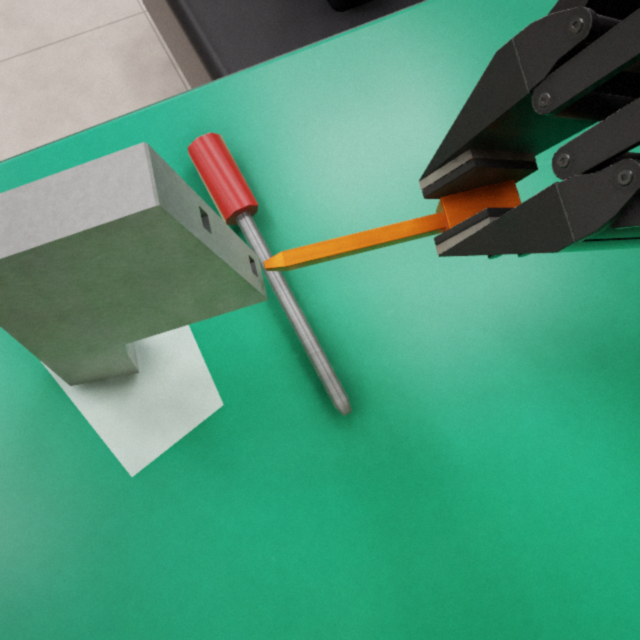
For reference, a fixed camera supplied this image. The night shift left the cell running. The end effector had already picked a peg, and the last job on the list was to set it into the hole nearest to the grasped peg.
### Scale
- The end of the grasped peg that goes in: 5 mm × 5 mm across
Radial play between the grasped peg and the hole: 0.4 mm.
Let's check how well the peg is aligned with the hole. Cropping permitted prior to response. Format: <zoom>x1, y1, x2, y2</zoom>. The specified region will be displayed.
<zoom>230, 200, 370, 340</zoom>
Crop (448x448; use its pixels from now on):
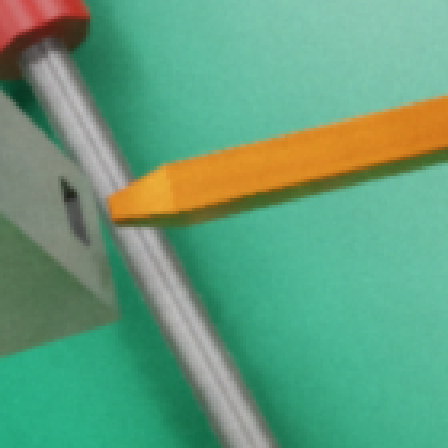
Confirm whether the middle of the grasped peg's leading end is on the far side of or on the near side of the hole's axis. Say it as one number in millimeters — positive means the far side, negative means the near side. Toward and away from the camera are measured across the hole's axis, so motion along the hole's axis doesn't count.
1.8
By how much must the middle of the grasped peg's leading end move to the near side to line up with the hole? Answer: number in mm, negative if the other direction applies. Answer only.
1.8
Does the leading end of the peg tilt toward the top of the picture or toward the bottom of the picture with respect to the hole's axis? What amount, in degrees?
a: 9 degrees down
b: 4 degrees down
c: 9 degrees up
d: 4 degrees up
d
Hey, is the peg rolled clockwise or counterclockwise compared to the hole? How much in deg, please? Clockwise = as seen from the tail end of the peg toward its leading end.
Hard to tell from this view: probably between 6 degrees clockwise and 21 degrees counterclockwise. A closer look or another angle would help.
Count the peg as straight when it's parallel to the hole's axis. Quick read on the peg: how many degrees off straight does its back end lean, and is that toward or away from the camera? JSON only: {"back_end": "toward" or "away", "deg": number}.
{"back_end": "away", "deg": 8}
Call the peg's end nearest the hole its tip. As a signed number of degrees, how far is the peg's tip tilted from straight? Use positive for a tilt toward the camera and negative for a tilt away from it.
+8°
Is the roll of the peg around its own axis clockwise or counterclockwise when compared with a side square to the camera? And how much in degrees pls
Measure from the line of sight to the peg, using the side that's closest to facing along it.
Unclear from this view: somewhere between 22 degrees clockwise and 6 degrees counterclockwise. I'd look again from closer, or from another side.
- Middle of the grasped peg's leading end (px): (110, 212)
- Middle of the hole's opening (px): (74, 212)
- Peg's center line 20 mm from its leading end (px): (321, 160)
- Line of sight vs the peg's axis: 86 degrees
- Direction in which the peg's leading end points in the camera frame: [-0.97, 0.24, 0.01]
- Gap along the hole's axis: 2.8 mm
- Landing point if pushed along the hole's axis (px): (82, 221)
